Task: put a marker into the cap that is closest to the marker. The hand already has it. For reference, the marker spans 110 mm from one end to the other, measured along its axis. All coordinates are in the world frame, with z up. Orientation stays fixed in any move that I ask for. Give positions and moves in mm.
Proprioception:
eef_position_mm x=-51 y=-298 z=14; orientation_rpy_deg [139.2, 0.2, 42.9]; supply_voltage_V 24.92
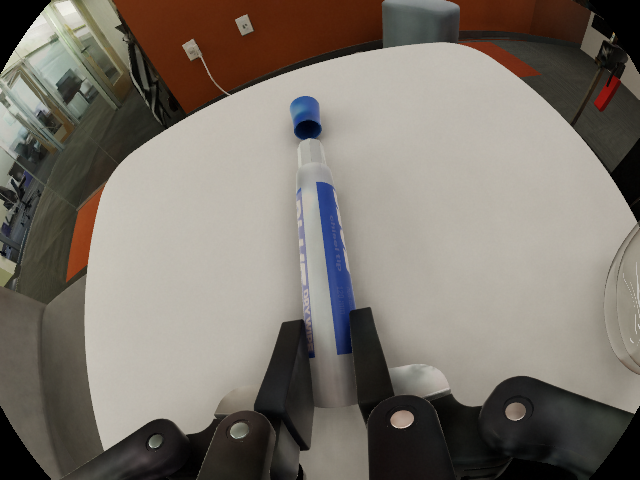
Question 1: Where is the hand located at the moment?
x=-51 y=-298 z=14
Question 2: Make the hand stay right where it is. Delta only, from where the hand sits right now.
x=0 y=0 z=0
